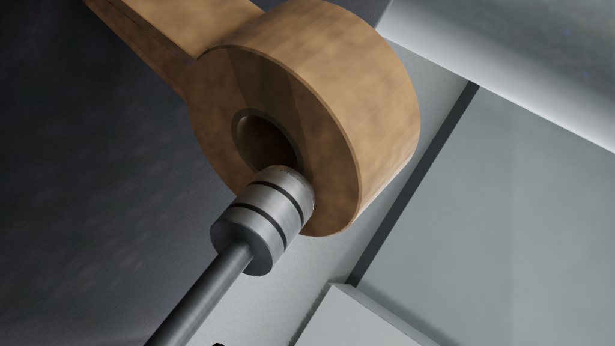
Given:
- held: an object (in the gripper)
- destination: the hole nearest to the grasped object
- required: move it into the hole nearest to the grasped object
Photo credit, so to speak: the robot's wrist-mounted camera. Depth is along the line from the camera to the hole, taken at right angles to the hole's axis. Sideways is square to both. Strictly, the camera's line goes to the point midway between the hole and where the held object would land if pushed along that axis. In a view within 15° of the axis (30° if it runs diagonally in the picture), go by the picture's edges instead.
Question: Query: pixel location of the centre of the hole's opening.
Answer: (266, 149)
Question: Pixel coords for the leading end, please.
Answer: (288, 189)
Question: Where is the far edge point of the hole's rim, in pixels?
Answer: (251, 163)
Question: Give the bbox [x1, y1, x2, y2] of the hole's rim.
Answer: [236, 115, 297, 181]
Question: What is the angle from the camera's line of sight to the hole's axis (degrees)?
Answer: 56°
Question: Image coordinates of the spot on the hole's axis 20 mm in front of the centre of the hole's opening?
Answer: (215, 192)
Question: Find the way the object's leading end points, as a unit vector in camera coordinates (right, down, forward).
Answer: [0.45, -0.58, 0.68]
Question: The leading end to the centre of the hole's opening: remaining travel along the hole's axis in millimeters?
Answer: 2.6 mm
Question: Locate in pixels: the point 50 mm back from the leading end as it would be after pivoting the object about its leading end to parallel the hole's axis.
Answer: (147, 319)
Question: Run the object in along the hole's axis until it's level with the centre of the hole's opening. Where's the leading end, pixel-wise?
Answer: (294, 183)
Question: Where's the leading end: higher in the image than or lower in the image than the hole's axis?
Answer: Lower
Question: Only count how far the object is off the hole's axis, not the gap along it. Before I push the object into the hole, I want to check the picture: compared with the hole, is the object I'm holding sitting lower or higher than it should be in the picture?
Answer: lower
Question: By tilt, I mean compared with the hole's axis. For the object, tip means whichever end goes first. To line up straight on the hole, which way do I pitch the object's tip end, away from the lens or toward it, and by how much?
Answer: Toward the lens, 8°
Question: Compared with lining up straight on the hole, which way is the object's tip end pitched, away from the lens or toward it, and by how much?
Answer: Away from the lens, 8°
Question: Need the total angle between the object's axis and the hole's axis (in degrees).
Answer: 10°
